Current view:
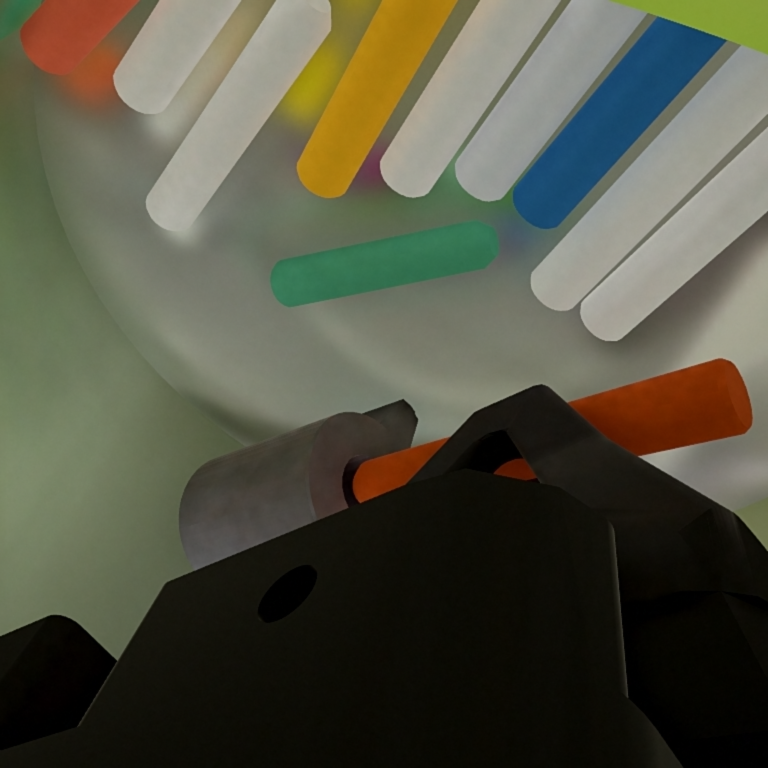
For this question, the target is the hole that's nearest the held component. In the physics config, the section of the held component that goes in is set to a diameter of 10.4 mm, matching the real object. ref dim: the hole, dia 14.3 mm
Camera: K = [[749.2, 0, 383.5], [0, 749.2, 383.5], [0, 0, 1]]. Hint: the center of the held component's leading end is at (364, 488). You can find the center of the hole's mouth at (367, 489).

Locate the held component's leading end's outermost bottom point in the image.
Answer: (369, 510)
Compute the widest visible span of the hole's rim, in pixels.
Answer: 71
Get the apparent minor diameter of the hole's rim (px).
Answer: 46
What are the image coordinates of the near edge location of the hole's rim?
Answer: (343, 495)
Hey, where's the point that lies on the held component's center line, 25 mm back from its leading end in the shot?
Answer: (466, 462)
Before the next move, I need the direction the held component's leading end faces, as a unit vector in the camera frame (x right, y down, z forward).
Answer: [-0.74, 0.27, 0.61]
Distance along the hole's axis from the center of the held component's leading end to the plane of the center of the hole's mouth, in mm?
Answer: 1.3 mm
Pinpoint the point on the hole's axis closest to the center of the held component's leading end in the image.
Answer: (371, 487)
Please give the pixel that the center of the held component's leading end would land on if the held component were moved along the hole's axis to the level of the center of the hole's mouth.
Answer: (359, 489)
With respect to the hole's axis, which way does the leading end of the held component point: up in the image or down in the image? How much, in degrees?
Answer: 0.8 degrees up
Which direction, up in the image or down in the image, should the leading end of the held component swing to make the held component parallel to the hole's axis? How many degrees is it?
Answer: 0.8 degrees down
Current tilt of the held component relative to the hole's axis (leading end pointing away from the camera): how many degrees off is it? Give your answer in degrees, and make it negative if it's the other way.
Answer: 0.9
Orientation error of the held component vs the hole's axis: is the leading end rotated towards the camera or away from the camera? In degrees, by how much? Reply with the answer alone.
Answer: 0.9 degrees away
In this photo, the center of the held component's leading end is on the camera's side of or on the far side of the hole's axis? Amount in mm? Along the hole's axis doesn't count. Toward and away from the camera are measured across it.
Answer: 2.2 mm to the camera's side
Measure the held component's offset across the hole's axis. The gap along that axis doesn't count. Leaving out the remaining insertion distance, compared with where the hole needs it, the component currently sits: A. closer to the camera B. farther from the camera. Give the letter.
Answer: A
